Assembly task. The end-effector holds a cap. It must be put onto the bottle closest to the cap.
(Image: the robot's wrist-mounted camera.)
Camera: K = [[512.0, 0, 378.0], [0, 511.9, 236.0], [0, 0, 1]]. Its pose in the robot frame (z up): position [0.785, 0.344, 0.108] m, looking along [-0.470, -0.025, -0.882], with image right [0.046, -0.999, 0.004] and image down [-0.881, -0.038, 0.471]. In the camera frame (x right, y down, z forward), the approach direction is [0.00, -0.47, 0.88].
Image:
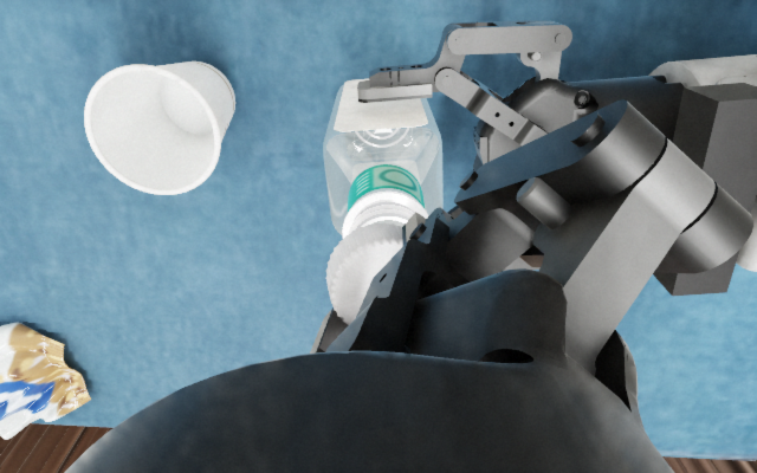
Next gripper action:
Tilt the cap's tail end 10.7 deg left and 3.4 deg to the far side, pivoting on its leading end. Move the cap 3.8 mm right and 4.9 mm to the far side. Then slide it straight on.

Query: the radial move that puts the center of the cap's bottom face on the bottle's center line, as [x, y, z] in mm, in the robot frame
[-4.6, -4.1, 0.0]

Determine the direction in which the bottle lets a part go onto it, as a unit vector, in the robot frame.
[0.00, 0.00, -1.00]

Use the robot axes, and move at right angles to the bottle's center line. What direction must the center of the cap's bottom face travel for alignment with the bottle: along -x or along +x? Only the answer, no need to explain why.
-x

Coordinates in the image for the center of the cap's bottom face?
(378, 270)

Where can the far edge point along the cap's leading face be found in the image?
(380, 315)

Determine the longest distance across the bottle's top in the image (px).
77

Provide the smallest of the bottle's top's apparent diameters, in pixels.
67

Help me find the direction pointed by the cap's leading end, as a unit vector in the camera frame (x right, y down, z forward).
[-0.19, -0.41, 0.89]

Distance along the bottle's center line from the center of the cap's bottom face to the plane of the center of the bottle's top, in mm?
22.1 mm

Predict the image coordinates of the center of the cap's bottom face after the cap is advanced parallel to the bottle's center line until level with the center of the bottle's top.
(378, 240)
